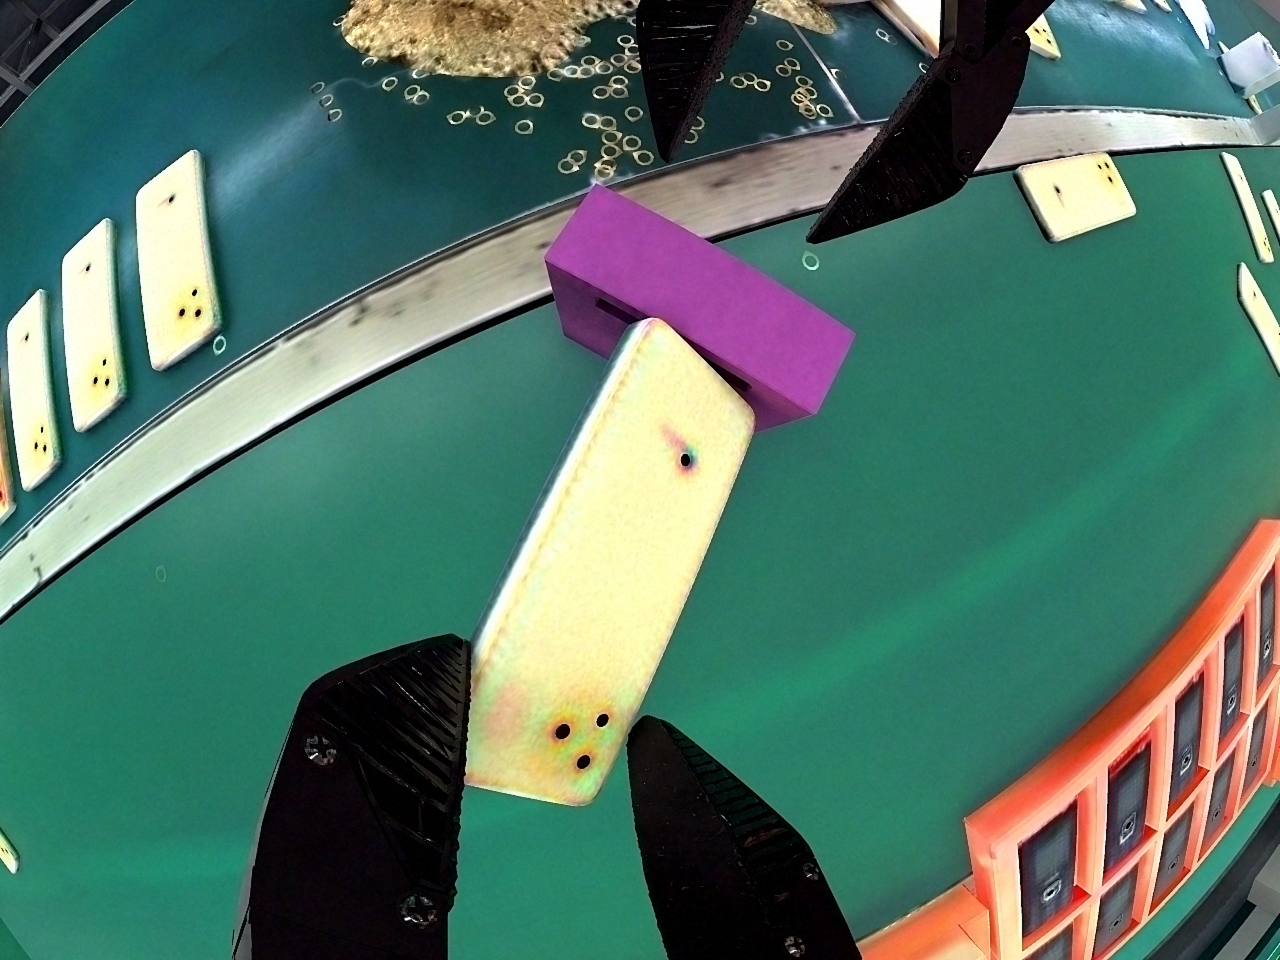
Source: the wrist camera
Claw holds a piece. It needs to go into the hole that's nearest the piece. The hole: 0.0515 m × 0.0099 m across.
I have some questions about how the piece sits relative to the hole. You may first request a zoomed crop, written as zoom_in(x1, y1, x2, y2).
zoom_in(330, 250, 1010, 930)
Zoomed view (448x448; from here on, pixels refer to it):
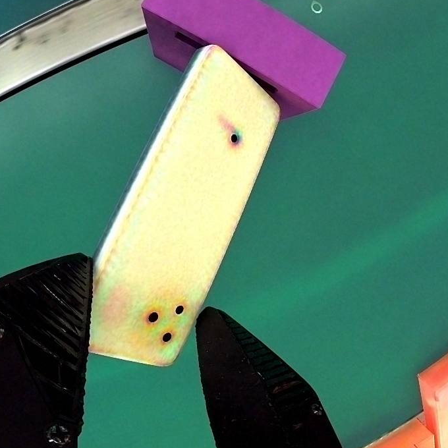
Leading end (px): (245, 76)
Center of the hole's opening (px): (225, 61)
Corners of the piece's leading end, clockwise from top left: (204, 44), (216, 40), (282, 106), (269, 107)
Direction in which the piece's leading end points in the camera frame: [0.40, -0.87, 0.28]
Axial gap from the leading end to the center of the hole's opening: 2.5 mm
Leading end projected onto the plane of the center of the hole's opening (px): (248, 72)

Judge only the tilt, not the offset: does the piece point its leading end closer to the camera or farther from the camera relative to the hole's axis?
Farther

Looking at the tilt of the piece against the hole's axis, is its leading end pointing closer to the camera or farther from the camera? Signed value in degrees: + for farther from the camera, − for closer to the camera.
15

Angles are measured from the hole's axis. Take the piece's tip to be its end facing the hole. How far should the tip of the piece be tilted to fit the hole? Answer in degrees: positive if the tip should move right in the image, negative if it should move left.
+4°

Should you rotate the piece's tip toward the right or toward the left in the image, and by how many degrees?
Toward the right, 4°

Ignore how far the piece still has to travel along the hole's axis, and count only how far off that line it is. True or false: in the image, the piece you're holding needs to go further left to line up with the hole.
True

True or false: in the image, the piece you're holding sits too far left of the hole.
False

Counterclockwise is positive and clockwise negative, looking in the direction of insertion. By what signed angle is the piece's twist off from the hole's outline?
-32°

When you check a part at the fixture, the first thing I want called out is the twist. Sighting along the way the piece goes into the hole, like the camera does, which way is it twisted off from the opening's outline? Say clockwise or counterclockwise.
clockwise

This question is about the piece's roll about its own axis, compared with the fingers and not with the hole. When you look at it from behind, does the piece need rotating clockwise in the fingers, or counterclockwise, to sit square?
counterclockwise

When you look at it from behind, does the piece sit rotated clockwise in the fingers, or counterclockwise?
clockwise
